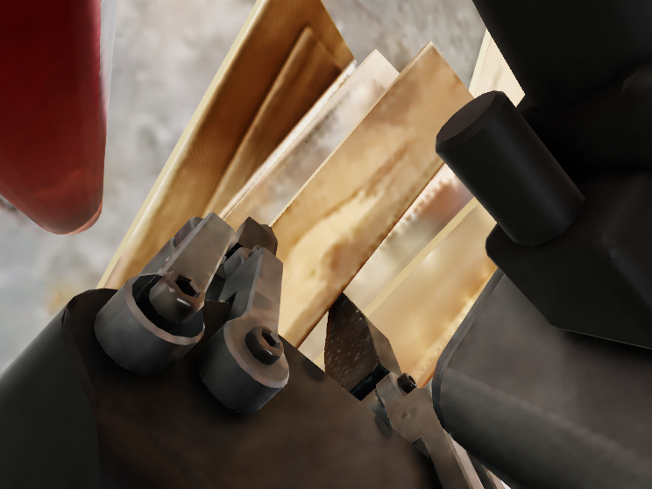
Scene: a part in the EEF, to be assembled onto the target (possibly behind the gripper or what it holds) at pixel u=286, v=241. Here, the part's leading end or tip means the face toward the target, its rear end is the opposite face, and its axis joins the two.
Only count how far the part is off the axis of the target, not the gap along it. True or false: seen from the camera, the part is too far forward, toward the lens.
False

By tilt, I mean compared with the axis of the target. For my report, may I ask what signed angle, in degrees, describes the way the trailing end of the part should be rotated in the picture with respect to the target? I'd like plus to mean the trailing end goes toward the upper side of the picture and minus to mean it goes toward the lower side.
-2°

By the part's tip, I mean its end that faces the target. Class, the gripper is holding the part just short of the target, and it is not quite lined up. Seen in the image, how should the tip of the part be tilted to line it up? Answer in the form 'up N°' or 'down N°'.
up 2°

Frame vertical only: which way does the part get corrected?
Toward the bottom

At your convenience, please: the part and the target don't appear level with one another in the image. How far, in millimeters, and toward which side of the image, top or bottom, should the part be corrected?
Toward the bottom, 8 mm

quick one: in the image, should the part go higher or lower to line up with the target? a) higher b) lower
b
